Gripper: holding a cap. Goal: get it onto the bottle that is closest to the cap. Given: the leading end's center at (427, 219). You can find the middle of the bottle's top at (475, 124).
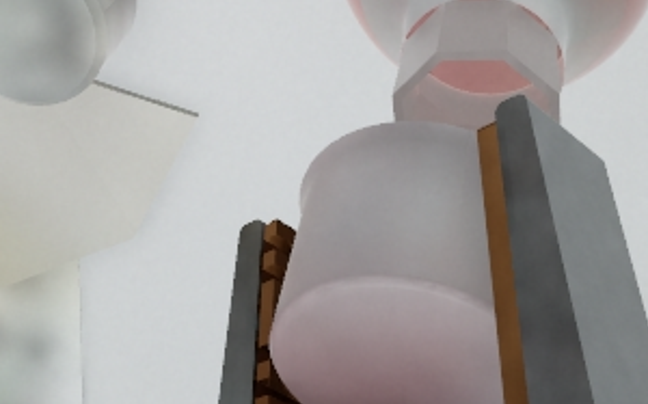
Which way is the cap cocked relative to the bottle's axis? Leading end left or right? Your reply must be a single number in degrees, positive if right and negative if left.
0
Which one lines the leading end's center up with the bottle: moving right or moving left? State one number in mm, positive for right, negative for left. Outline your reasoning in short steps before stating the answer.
Leading end at (427, 219), bottle at (475, 124)
Gap along the axis ≈ 25.0 mm
Pushed straight on, it lands at (442, 121)
Its miss has a component of 33.1 px left
Scale that way ≈ 7.29 px/mm
Offset = 33.1 / 7.29 = 4.5 mm
Answer: 4.5
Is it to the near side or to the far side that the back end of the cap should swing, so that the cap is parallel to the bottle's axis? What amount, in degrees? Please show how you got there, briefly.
Leading end at (427, 219)
20 mm back along its center line: (407, 357)
If it were straight, that would be at (411, 325)
The difference has a component of 35.6 px to the far side
At about 7.65 px/mm, that's 35.6 / 7.65 = 4.7 mm
Its back end leans asin(4.7 / 20) = 14° that way, so its leading end points to the near side
Answer: Near side, 14°
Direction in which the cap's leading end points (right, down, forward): [0.24, -0.57, 0.79]
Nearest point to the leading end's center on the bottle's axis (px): (465, 224)
